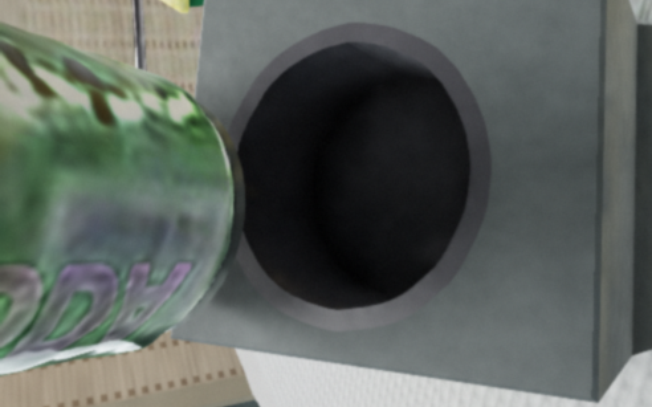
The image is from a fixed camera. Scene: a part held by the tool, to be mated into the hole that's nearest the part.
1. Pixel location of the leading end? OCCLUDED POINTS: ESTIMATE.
(145,210)
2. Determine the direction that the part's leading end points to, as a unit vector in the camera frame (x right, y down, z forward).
[0.37, 0.15, 0.92]
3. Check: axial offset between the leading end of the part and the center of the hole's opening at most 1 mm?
no
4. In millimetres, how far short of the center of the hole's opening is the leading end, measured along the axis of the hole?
18.1 mm
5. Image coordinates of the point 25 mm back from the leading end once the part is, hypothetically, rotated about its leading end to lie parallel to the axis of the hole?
(37,204)
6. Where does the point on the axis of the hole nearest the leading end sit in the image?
(295,163)
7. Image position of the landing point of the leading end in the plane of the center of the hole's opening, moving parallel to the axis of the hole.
(204,214)
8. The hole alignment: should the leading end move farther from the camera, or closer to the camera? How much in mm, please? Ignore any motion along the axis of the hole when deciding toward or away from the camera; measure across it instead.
closer, 36.3 mm
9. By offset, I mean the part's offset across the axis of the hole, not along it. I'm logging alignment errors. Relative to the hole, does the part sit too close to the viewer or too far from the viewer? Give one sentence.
It sits too far from the viewer.
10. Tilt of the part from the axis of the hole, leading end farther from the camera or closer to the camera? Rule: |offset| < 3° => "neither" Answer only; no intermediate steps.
neither
